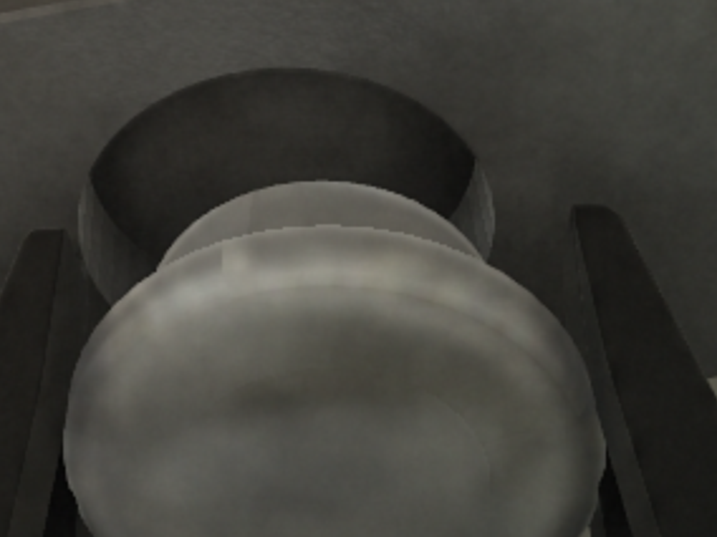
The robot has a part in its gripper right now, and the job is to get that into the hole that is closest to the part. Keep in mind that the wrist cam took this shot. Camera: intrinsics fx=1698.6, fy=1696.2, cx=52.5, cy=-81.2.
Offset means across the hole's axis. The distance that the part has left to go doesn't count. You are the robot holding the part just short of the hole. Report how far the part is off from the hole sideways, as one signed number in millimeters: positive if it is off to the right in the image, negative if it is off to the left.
+3 mm

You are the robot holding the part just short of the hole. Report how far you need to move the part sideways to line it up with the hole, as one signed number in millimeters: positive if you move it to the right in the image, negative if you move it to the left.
-3 mm

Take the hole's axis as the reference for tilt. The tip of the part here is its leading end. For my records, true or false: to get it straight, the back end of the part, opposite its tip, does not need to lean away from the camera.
False

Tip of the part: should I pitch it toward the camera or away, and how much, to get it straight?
Toward, 4°

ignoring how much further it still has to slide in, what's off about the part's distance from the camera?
it's too far

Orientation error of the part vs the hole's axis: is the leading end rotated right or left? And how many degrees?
1° right

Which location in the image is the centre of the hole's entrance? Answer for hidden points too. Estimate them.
(283, 231)

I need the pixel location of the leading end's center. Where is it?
(321, 320)

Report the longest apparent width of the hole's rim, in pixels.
416

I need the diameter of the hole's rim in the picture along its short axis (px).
307

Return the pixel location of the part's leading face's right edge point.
(502, 316)

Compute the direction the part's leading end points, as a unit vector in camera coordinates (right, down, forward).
[0.10, -0.48, 0.87]

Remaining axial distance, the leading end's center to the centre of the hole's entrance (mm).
10 mm

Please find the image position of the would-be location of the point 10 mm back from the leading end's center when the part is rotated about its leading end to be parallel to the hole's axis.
(328, 411)

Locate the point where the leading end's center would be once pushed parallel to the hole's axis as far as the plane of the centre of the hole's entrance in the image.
(315, 242)

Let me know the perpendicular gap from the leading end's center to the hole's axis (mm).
3
